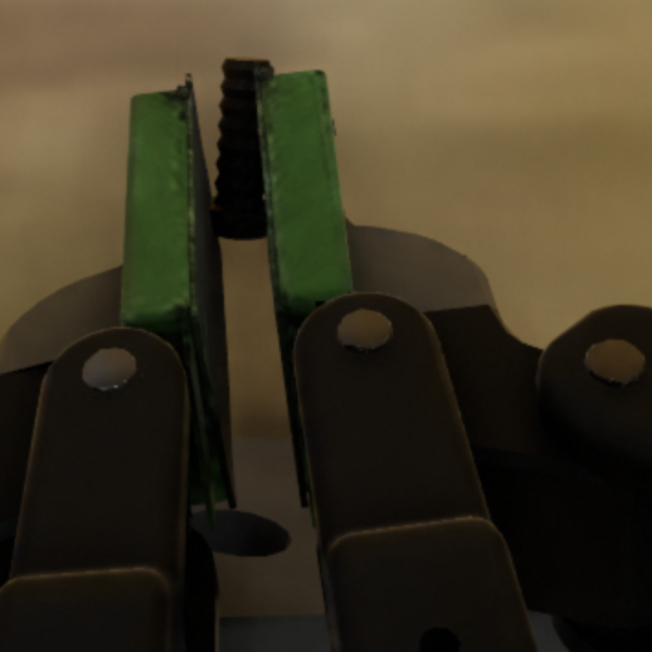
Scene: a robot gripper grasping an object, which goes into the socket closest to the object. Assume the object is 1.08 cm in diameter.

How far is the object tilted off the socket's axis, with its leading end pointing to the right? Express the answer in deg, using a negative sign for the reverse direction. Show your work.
Leading end at [237, 236]
10 mm back along its center line: [242, 144]
If it were straight, that would be at [247, 144]
The difference has a component of 4.9 px to the left
At about 8.89 px/mm, that's 4.9 / 8.89 = 0.6 mm
Its back end leans asin(0.6 / 10) = 3° that way, so its leading end points to the right
Answer: 3
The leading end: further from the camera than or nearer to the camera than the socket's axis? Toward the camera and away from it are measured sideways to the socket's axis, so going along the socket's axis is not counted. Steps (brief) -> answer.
Leading end at [237, 236], socket at [235, 532]
Gap along the axis ≈ 33.6 mm
Pushed straight in, it lands at [203, 557]
Its miss has a component of 29.3 px nearer to the camera
Scale that way ≈ 3.71 px/mm
Offset = 29.3 / 3.71 = 7.9 mm
Answer: nearer
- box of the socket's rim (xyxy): [181, 509, 290, 556]
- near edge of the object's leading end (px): [236, 245]
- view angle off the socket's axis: 69 degrees
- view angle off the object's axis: 79 degrees
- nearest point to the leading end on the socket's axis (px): [267, 227]
